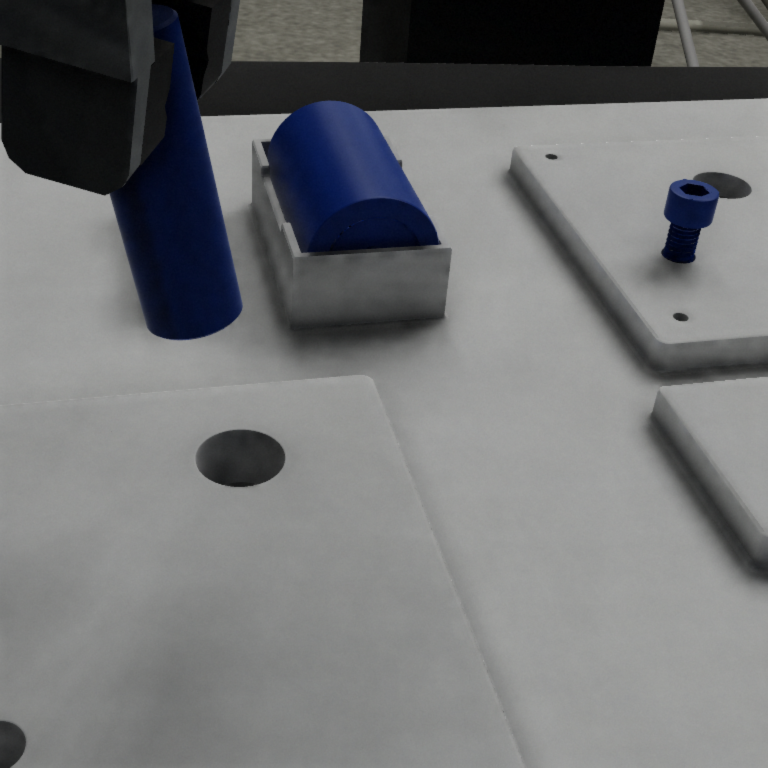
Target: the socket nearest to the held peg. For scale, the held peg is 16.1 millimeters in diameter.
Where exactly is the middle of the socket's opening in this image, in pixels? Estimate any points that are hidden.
[240, 457]
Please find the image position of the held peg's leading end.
[195, 315]
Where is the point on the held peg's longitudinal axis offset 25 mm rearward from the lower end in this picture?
[160, 176]
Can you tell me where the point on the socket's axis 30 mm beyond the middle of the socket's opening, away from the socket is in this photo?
[239, 325]
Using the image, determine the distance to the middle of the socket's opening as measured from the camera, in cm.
22.4 cm
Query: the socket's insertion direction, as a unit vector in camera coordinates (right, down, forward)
[-0.07, 0.81, 0.59]
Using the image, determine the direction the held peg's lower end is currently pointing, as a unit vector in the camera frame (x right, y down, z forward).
[0.13, 0.82, 0.55]
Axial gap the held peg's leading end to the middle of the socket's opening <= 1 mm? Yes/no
no
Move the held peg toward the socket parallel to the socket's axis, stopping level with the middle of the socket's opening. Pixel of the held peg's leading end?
[200, 485]
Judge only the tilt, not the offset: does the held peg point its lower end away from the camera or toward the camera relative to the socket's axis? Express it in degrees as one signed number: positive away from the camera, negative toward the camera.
-3
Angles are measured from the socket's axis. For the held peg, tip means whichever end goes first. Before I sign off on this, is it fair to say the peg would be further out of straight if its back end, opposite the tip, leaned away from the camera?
Yes
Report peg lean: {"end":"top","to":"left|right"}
{"end":"top","to":"left"}
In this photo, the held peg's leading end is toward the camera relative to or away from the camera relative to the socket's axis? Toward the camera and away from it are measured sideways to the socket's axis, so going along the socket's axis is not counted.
toward
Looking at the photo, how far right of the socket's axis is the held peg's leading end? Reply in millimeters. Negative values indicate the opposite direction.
-7.5
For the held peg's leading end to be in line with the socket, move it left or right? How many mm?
right, 7.5 mm
